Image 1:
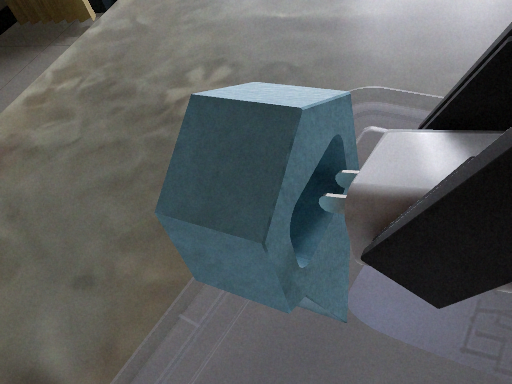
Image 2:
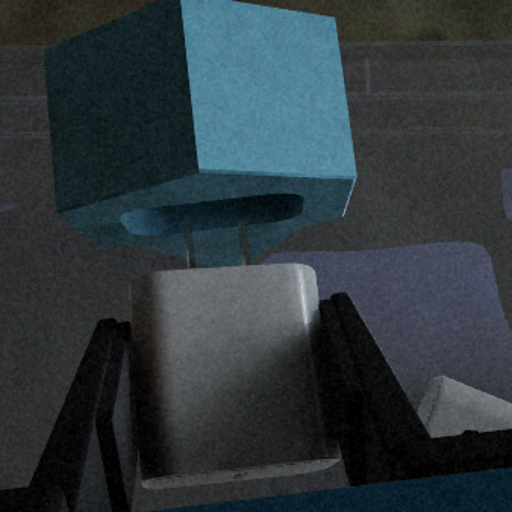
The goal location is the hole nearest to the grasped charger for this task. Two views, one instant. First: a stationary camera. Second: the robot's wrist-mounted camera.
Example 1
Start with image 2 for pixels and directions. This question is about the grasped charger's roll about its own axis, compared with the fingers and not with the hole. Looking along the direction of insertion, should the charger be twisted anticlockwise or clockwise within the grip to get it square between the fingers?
anticlockwise
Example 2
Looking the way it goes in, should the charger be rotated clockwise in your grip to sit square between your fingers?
No
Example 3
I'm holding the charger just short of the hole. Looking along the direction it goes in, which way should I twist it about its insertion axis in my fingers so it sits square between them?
Counterclockwise
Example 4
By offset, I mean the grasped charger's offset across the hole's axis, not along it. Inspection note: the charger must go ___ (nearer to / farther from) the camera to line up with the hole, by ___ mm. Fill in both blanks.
Farther from, 5.7 mm
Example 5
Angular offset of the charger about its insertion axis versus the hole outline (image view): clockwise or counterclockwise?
clockwise
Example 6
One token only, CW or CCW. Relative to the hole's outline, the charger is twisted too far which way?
CW
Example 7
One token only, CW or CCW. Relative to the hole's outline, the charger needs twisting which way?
CCW
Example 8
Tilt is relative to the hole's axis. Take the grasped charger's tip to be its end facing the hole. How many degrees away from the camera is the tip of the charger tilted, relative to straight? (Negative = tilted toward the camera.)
9°
